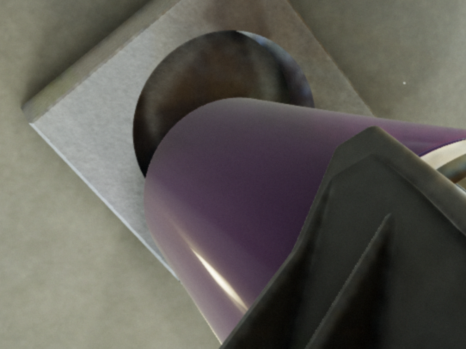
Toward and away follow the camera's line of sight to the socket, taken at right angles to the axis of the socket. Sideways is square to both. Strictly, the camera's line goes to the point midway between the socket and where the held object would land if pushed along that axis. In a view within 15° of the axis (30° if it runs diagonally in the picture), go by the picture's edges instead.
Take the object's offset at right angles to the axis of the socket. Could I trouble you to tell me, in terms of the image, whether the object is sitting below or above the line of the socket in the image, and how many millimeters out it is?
Below, 18.5 mm
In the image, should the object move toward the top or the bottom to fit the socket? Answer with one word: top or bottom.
top
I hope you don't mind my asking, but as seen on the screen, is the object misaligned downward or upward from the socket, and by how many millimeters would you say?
Downward, 18.5 mm
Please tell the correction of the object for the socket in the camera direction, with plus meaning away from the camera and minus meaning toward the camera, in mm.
-12.5 mm
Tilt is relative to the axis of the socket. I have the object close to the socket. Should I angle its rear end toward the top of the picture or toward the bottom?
Bottom
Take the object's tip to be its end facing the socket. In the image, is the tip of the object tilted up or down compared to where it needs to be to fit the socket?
down
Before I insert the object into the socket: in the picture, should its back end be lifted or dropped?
Dropped
